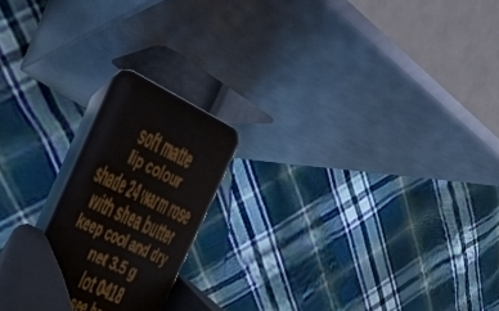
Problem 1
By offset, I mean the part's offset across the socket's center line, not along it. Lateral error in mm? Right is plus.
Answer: -1.9 mm
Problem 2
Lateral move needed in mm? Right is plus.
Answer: 1.9 mm
